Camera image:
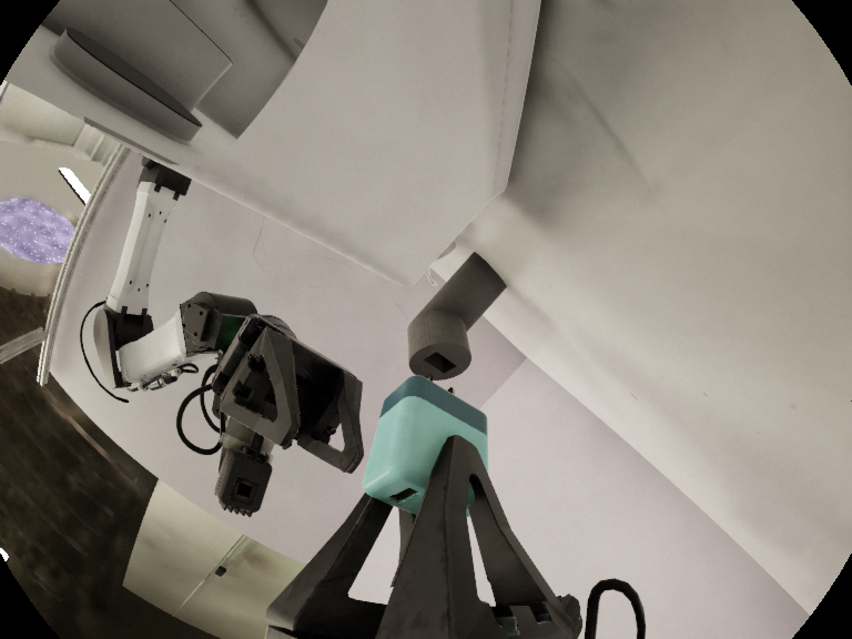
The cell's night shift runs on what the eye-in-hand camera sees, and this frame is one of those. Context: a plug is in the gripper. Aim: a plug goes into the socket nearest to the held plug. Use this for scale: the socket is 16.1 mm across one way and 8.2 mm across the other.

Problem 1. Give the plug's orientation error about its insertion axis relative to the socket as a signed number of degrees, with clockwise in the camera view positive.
-14°

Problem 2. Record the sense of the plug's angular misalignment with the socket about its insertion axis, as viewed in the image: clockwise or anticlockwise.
anticlockwise

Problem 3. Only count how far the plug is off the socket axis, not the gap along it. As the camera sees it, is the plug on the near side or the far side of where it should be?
the far side

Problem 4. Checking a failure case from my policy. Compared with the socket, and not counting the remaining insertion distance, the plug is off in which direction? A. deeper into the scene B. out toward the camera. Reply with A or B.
A

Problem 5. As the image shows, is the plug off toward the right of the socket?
No

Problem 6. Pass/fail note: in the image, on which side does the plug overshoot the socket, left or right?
Left

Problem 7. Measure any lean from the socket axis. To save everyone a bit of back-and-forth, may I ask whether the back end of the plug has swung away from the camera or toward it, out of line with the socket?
Toward

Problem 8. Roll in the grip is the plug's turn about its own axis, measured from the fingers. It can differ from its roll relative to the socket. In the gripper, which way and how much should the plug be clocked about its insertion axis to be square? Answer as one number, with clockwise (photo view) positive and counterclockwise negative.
13°

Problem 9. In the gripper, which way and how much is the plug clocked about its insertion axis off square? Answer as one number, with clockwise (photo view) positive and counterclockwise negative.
-13°

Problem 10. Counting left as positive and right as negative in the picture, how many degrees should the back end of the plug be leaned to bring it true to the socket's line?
-9°

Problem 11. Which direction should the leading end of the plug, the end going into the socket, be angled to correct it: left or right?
left
